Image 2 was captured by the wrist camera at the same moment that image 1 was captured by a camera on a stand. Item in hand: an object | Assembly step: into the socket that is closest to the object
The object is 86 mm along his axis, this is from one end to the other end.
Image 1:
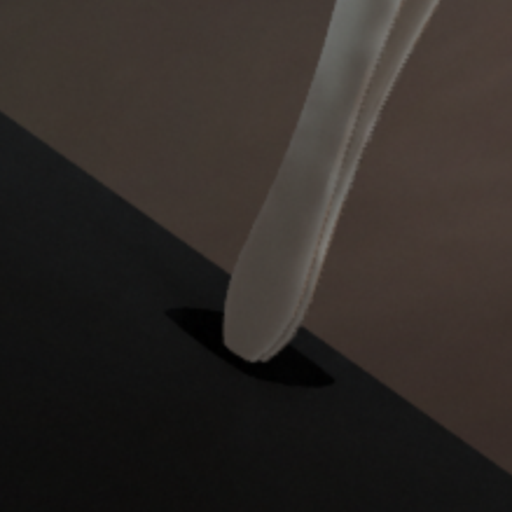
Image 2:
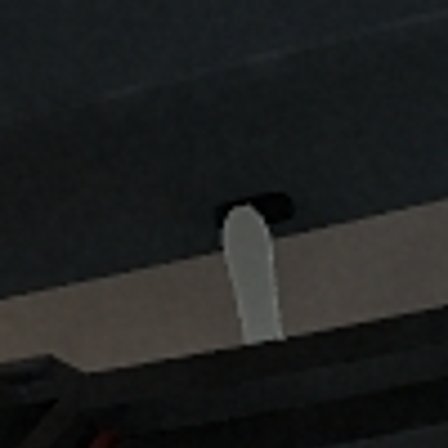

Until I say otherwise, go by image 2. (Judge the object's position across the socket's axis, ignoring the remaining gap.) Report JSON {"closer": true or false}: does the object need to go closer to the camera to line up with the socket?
{"closer": false}

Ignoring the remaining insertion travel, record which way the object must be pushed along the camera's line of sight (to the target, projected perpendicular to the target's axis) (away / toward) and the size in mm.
Away, 1.6 mm

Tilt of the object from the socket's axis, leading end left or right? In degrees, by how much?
1° left

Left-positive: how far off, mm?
1.6 mm

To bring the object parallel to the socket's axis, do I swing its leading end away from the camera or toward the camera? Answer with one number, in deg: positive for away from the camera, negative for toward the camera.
-4

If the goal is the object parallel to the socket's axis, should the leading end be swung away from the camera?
no
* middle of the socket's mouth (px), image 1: x=250, y=346
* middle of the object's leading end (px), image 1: x=246, y=352
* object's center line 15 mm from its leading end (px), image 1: x=325, y=153
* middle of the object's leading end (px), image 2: x=241, y=211
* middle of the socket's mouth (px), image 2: x=253, y=213
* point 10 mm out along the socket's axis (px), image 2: x=265, y=280
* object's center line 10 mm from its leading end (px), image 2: x=253, y=276
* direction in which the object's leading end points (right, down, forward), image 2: [-0.16, -0.81, 0.56]
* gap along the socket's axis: 0.2 mm
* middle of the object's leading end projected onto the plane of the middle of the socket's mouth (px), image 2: x=241, y=209
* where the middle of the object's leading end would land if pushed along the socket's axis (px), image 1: x=244, y=354

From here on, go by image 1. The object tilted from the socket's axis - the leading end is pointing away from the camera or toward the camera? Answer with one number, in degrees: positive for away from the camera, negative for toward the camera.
2

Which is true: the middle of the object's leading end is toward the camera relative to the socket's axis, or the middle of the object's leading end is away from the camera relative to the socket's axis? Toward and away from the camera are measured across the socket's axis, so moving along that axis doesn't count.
toward

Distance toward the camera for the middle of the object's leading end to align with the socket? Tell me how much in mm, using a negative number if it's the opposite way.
-2.3
